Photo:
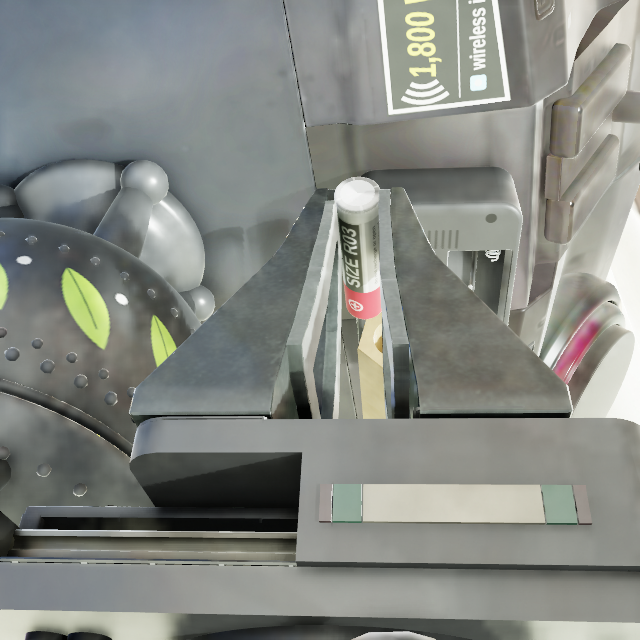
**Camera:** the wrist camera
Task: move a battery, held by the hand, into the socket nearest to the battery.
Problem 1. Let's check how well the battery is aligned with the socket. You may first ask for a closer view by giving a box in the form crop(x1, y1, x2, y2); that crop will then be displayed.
crop(260, 160, 490, 390)
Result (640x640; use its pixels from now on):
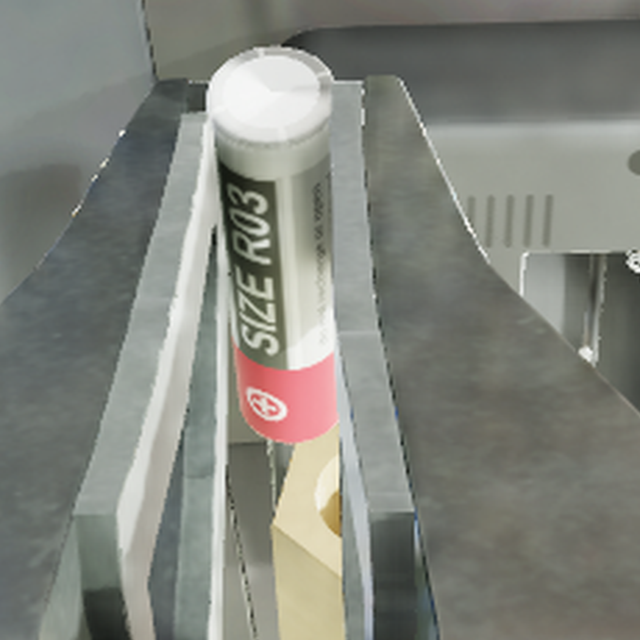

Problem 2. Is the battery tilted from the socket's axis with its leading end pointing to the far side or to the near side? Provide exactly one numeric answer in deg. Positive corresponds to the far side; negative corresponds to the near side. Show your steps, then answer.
If it were straight, the battery would be seen about 36° from end-on
It's seen about 34° from end-on
Its tail end leans 36 - 34 = 2° to the near side, so its leading end points to the far side
Answer: 2

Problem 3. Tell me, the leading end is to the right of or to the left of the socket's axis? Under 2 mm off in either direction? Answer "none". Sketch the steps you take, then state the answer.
Leading end at (293, 408), socket at (382, 494)
Gap along the axis ≈ 16.3 mm
Pushed straight in, it lands at (299, 502)
Its miss has a component of 83.5 px left
Scale that way ≈ 9.79 px/mm
Offset = 83.5 / 9.79 = 8.5 mm
Answer: Left

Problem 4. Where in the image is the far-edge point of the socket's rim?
(380, 439)

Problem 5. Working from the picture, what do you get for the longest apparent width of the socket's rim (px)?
134

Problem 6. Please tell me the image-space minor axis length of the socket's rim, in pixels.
110

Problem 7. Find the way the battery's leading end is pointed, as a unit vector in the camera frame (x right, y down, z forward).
[0.09, 0.54, 0.84]

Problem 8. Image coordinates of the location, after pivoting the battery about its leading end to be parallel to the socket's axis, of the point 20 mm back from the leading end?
(285, 274)
